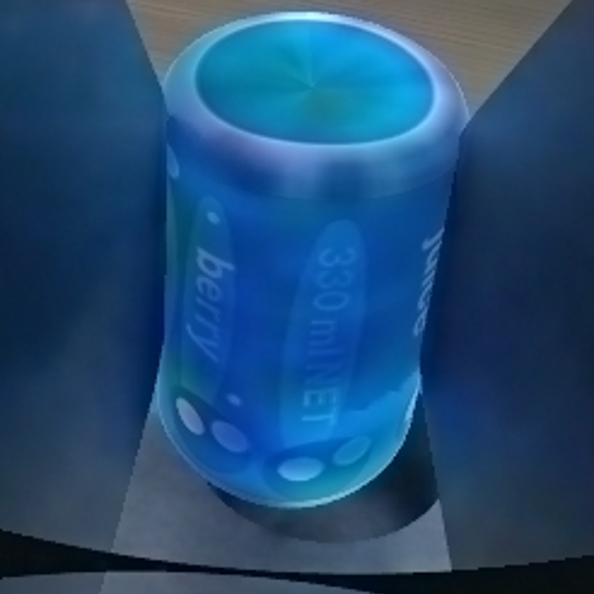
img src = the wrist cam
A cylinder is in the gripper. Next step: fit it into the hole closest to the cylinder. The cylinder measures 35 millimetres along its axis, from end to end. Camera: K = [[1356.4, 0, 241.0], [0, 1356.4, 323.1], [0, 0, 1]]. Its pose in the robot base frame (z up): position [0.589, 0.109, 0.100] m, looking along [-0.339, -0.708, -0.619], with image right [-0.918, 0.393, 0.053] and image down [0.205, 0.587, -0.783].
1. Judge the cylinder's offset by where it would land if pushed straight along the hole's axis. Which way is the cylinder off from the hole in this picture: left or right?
left

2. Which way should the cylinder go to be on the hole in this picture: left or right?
right

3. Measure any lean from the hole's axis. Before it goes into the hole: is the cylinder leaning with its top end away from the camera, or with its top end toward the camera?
toward

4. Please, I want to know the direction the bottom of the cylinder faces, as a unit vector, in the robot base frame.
[-0.04, -0.09, -1.00]

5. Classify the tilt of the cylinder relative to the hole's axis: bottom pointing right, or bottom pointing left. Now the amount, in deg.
0°

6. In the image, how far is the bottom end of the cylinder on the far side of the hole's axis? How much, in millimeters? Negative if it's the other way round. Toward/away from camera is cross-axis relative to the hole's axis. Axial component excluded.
0.1

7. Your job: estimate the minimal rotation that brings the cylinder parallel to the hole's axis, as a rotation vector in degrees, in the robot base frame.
[5, -2, 0]

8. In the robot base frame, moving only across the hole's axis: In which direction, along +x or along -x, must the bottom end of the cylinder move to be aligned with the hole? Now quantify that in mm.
3.1 mm -x

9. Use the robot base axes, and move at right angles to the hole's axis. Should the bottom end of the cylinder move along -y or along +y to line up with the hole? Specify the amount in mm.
1.9 mm +y
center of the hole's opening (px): (322, 441)
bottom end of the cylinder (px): (283, 420)
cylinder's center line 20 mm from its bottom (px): (302, 245)
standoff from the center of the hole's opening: 1.8 mm
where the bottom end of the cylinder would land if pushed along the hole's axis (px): (282, 436)
